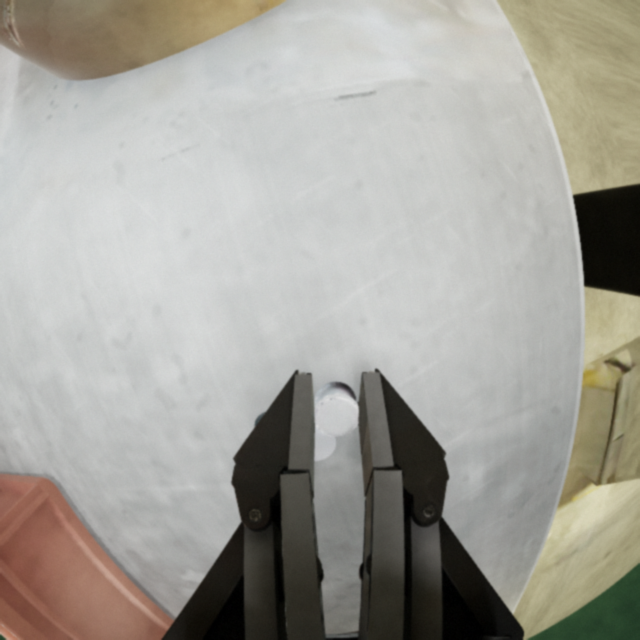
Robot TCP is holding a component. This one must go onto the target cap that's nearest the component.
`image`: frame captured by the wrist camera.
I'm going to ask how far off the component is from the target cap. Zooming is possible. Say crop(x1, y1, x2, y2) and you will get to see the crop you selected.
crop(260, 350, 360, 450)
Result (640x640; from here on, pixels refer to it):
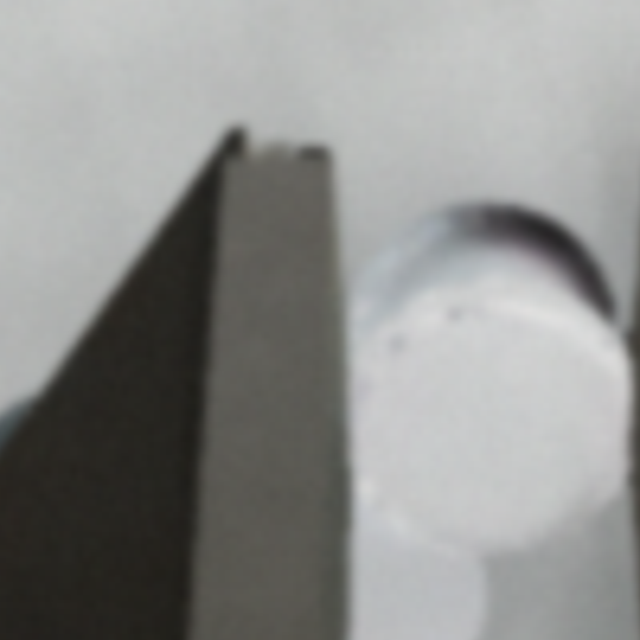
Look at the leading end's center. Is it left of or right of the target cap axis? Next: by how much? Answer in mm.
0.2 mm left
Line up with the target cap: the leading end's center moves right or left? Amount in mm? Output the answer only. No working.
0.2 mm right
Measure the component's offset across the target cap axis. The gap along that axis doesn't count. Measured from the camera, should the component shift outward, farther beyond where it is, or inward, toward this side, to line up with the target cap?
Outward
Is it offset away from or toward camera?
Toward
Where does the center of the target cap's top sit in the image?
[483, 340]
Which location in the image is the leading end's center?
[490, 413]
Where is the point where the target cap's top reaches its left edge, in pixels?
[347, 359]
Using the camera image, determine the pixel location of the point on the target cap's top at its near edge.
[465, 216]
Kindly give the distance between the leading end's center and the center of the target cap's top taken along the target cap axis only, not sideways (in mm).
14.6
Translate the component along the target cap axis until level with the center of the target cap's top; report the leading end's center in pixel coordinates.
[476, 315]
